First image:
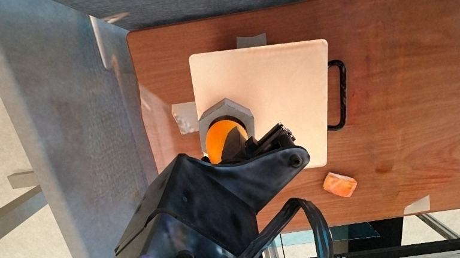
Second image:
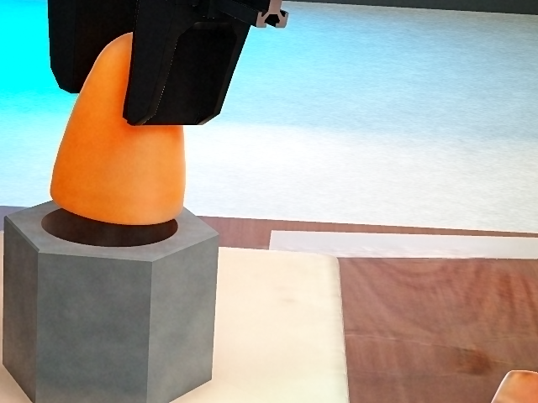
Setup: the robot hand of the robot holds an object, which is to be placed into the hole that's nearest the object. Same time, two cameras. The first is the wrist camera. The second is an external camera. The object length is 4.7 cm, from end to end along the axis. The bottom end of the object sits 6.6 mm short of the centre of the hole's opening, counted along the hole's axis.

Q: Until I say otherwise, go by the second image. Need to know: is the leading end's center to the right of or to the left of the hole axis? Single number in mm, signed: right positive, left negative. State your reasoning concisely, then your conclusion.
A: Leading end at [117, 201], hole at [111, 223]
Gap along the axis ≈ 6.6 mm
Pushed straight in, it lands at [116, 224]
Its miss has a component of 5.4 px right
Scale that way ≈ 3.72 px/mm
Offset = 5.4 / 3.72 = 1.5 mm
=> 1.5
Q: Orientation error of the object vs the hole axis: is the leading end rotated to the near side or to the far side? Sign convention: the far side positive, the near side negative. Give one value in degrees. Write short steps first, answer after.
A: If it were straight, the object would be seen about 72° from end-on
It's seen about 70° from end-on
Its back end leans 72 - 70 = 2° to the near side, so its leading end points to the far side
=> 2
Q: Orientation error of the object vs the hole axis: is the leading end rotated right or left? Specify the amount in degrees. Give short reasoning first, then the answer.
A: Leading end at [117, 201]
20 mm back along its center line: [126, 131]
If it were straight, that would be at [119, 129]
The difference has a component of 6.8 px right
At about 3.79 px/mm, that's 6.8 / 3.79 = 1.8 mm
Its back end leans asin(1.8 / 20) = 5° that way, so its leading end points left
=> 5° left
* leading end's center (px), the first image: [227, 138]
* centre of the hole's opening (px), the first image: [227, 135]
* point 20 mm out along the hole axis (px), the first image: [227, 142]
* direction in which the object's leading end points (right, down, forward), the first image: [0.01, -0.36, 0.93]
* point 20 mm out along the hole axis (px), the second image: [113, 152]
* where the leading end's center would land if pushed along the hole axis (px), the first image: [227, 136]
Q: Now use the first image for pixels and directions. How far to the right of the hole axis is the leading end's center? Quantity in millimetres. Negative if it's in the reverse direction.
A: -0.1
